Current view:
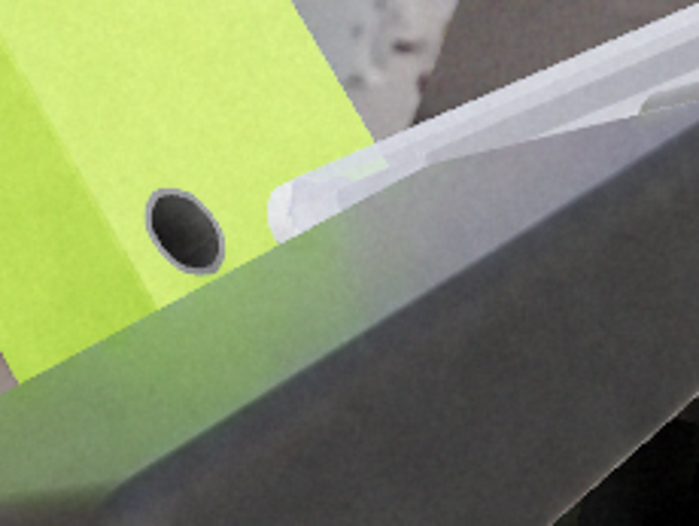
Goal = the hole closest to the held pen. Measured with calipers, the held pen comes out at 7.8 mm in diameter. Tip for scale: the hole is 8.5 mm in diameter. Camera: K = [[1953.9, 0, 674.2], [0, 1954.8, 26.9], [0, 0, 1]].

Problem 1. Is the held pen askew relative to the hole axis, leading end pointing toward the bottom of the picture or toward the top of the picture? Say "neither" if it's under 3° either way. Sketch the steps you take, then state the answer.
Leading end at (290, 224)
30 mm back along its center line: (538, 119)
If it were straight, that would be at (508, 64)
The difference has a component of 62.3 px toward the bottom of the picture
At about 10.98 px/mm, that's 62.3 / 10.98 = 5.7 mm
Its back end leans asin(5.7 / 30) = 11° that way, so its leading end points toward the top of the picture
Final answer: up

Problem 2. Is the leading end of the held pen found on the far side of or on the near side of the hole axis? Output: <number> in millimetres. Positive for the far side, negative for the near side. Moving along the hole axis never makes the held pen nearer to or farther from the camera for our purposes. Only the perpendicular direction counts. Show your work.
Leading end at (290, 224), hole at (185, 231)
Gap along the axis ≈ 13.6 mm
Pushed straight in, it lands at (200, 290)
Its miss has a component of 24.0 px to the near side
Scale that way ≈ 6.5 px/mm
Offset = 24.0 / 6.5 = 3.7 mm
Final answer: -3.7
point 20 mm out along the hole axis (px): (316, 132)
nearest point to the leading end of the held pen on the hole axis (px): (273, 164)
